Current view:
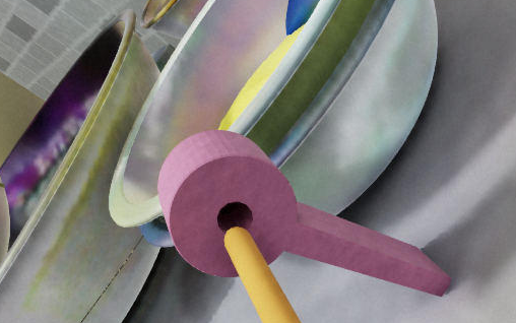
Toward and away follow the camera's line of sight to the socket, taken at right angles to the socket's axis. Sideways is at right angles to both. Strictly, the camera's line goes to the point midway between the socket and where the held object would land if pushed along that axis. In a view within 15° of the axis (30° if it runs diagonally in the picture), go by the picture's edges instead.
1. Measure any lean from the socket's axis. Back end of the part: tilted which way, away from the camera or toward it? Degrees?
Away from the camera, 10°
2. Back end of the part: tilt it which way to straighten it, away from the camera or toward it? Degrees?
Toward the camera, 10°
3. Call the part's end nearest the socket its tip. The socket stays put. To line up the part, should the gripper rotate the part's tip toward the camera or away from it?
Rotate the tip 10° away from the camera.
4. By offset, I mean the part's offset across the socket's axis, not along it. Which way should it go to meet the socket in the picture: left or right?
Right
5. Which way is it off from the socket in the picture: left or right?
Left
